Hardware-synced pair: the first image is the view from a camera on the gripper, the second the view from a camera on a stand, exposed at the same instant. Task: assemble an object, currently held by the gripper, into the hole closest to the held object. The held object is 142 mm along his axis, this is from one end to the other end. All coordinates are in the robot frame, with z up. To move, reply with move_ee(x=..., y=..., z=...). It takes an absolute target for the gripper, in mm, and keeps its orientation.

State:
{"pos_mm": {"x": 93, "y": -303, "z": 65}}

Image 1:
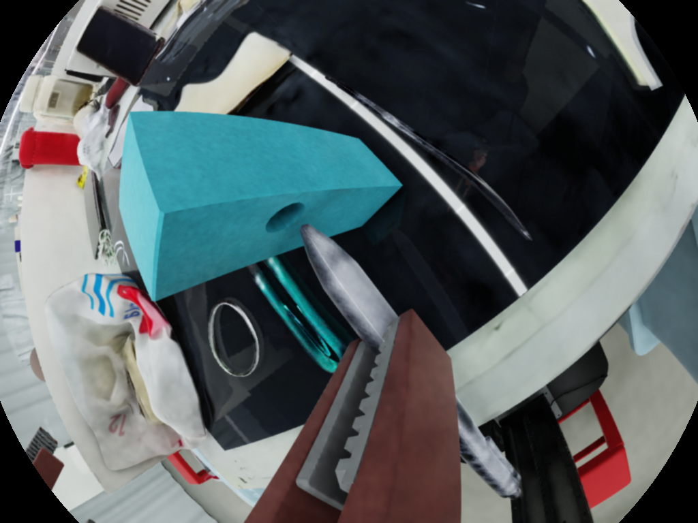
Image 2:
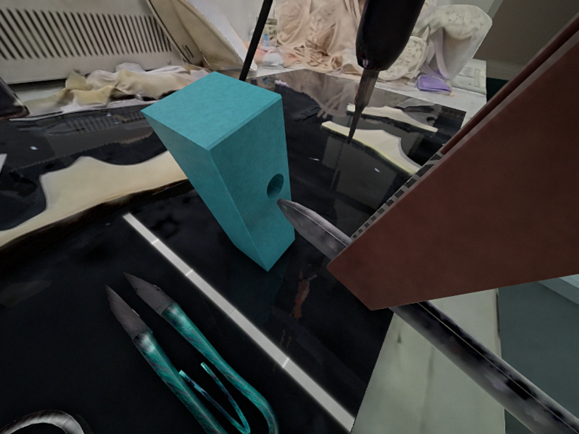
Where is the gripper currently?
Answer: {"x": 93, "y": -303, "z": 65}
